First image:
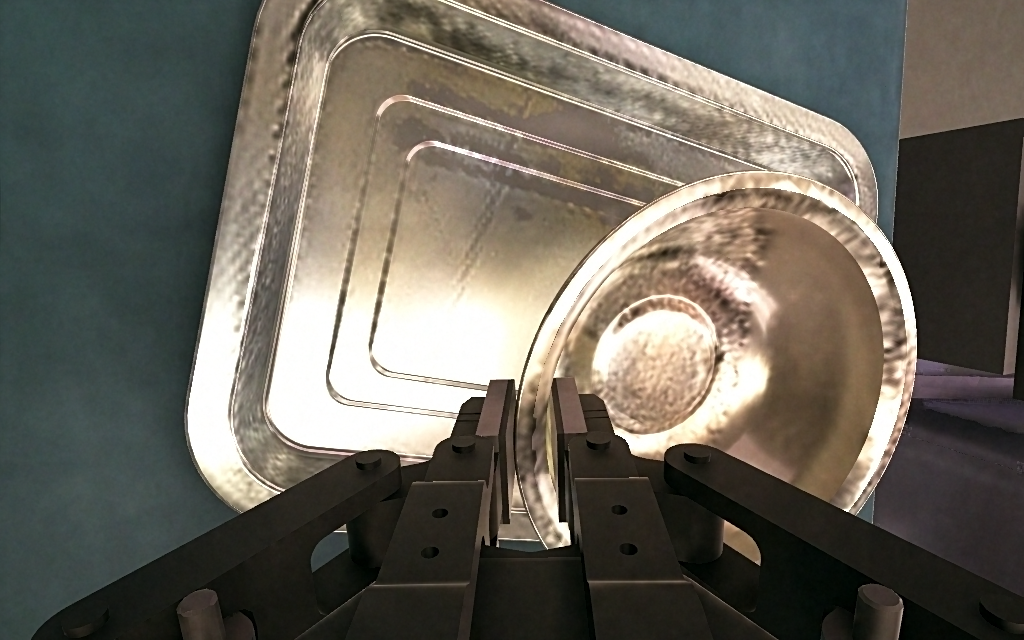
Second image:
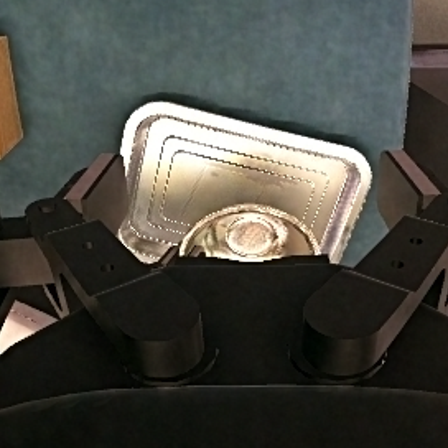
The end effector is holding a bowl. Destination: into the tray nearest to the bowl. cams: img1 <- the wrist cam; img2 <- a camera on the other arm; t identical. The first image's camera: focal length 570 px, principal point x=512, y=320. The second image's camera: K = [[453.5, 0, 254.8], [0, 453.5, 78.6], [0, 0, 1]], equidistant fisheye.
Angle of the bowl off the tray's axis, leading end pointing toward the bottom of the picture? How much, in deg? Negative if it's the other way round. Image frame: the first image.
-6
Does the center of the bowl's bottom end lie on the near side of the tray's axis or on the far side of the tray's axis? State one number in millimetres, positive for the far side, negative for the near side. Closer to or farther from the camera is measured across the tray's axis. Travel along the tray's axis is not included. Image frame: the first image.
21.1
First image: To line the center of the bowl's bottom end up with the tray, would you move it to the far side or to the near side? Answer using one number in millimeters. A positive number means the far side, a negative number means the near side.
-21.1
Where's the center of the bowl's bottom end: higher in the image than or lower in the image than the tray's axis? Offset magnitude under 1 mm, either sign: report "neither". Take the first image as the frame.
Lower
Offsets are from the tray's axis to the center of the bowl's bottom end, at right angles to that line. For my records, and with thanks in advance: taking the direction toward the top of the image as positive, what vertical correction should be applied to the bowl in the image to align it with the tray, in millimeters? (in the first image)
+16.7 mm
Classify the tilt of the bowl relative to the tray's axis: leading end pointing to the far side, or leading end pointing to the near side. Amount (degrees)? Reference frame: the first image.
Far side, 1°
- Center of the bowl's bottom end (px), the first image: x=656, y=365
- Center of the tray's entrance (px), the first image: x=599, y=300
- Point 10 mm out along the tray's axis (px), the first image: x=612, y=303
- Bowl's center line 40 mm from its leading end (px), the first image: x=730, y=407
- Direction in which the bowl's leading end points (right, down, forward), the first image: [-0.29, -0.22, 0.93]
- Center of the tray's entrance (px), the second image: x=236, y=210
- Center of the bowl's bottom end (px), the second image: x=251, y=236
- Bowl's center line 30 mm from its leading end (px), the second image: x=250, y=255
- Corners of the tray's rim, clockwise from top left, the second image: x=141, y=107, x=367, y=163, x=316, y=289, x=115, y=246
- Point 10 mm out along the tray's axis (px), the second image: x=236, y=215
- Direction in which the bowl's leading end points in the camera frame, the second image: [0.01, -0.30, 0.95]
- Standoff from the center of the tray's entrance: 14.4 mm
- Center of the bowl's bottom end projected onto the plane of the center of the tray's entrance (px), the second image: x=250, y=229
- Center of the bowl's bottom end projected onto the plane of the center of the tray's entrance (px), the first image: x=634, y=357
